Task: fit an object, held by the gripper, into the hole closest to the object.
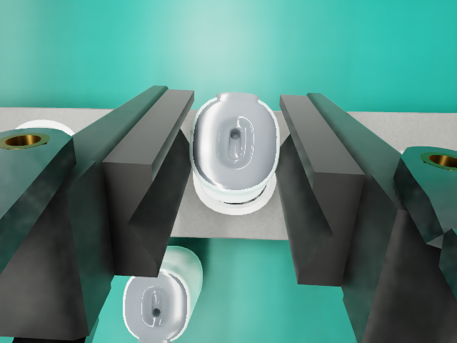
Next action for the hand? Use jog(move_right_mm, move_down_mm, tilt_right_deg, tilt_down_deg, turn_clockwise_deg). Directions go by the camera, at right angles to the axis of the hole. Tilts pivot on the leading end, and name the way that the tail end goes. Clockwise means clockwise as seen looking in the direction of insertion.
jog(0.5, 2.1, -2, 10, 0)
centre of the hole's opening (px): (235, 168)
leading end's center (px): (233, 163)
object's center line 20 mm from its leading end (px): (234, 153)
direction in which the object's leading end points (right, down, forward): [0.00, 0.15, 0.99]
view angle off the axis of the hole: 1.8°
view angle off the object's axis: 9.9°

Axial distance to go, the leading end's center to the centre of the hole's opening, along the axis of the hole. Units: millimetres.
Hard to tell from nearly end-on: probably 0 to 11 mm. A look from the side would settle it.
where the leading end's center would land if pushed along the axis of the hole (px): (234, 163)
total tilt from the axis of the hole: 10.2°
